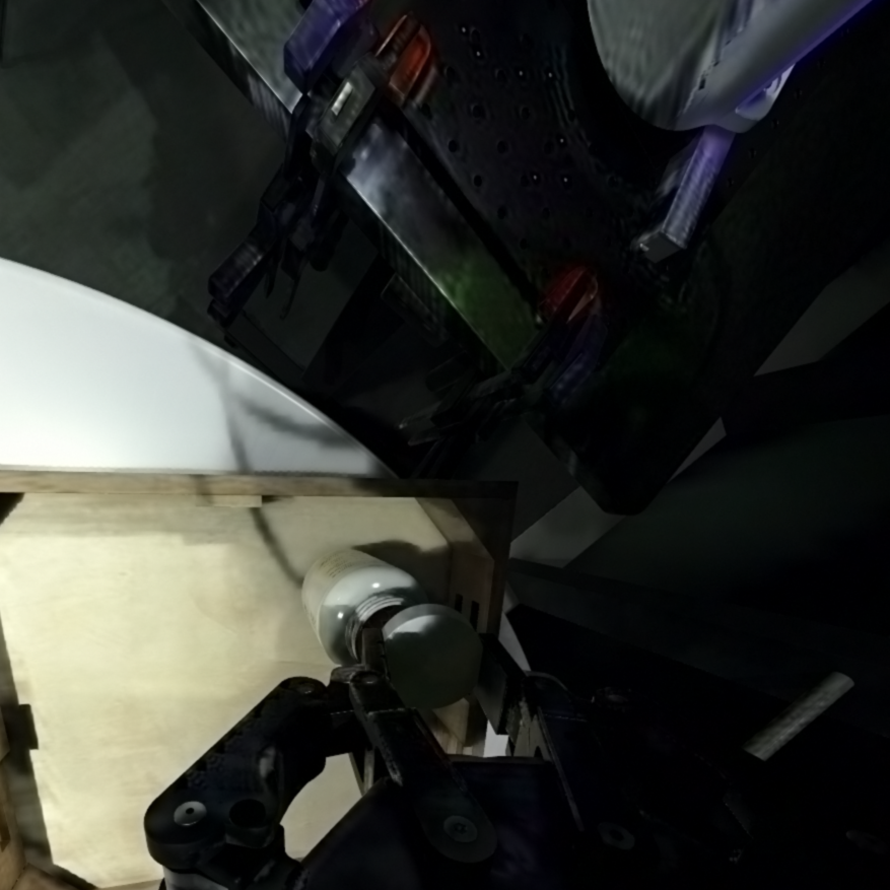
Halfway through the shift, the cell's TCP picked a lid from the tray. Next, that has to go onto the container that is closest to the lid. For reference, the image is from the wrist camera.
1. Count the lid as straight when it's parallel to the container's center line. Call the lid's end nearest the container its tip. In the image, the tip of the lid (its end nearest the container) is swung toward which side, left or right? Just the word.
right

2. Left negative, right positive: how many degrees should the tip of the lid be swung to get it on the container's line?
-13°

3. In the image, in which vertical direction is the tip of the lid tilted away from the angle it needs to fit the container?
Up

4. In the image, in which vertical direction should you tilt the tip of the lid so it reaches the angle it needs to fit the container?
Down
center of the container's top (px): [393, 640]
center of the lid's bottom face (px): [425, 651]

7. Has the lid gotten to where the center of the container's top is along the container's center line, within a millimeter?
no
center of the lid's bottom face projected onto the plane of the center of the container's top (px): [411, 638]
